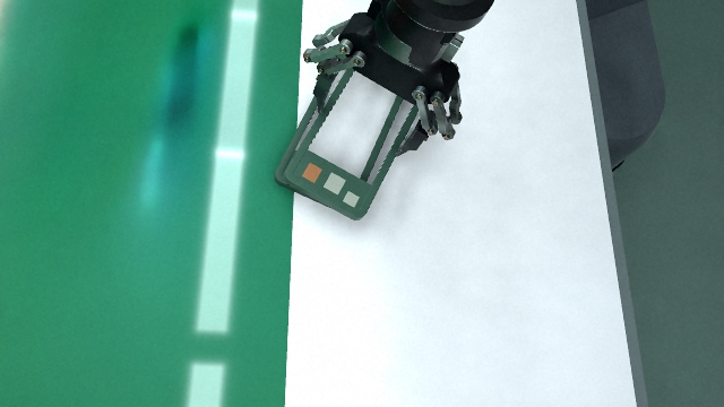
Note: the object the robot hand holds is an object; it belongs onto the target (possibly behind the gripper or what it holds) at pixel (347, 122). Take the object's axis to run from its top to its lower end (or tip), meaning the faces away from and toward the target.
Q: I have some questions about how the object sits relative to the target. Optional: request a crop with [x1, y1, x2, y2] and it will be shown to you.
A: [210, 0, 570, 360]
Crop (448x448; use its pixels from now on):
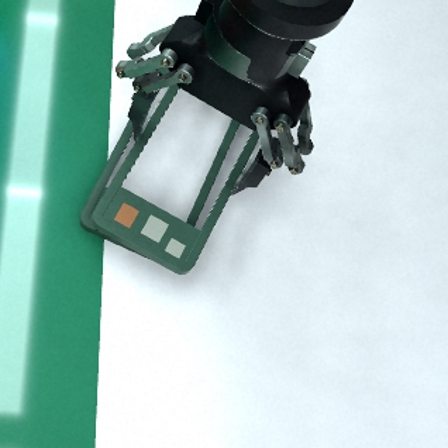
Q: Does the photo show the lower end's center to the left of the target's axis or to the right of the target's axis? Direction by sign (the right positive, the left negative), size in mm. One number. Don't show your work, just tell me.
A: +13.6
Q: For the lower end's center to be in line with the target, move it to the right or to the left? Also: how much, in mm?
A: 13.6 mm left
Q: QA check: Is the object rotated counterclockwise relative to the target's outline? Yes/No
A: No
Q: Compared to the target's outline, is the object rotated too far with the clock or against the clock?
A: with
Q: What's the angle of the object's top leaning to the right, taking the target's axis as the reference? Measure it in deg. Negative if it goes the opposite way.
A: +3.3
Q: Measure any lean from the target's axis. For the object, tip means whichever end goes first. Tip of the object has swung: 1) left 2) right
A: 1
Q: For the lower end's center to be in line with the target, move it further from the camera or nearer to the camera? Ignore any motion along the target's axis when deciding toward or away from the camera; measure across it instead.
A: further
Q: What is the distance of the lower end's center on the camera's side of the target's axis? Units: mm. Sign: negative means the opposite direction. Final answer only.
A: +9.3
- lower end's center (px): [187, 161]
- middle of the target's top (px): [170, 152]
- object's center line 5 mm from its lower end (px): [189, 158]
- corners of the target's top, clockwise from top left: [164, 49], [254, 91], [177, 267], [75, 221]
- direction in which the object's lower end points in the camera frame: [-0.26, 0.37, 0.89]
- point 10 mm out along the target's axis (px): [173, 145]
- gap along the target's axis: 11.8 mm
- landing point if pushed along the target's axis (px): [184, 169]
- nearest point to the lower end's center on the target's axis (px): [173, 144]
